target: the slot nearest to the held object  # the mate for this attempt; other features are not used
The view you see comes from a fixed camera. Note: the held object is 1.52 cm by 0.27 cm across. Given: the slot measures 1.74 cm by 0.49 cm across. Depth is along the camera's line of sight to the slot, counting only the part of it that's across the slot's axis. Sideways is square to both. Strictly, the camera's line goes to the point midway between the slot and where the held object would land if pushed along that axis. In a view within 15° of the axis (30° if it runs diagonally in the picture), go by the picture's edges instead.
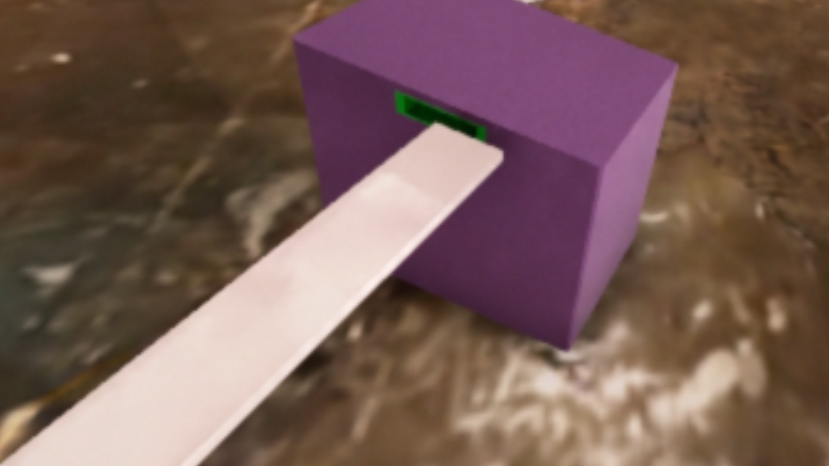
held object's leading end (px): [468, 141]
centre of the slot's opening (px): [440, 119]
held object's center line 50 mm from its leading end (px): [230, 352]
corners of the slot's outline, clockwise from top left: [404, 96], [477, 126], [476, 143], [405, 113]
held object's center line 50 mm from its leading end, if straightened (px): [234, 362]
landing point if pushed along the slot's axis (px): [484, 127]
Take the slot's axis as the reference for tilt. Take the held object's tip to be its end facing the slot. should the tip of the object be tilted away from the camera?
no
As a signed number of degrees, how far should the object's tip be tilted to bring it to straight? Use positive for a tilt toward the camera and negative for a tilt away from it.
+2.4°
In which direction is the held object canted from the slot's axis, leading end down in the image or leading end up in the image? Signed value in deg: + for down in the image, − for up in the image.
+1.5
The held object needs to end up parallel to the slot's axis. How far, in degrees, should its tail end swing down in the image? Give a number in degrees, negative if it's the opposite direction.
+1.5
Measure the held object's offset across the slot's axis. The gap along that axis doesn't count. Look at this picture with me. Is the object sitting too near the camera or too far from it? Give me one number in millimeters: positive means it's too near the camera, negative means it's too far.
+8.2 mm
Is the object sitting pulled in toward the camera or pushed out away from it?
Pulled in toward the camera, 8.2 mm.
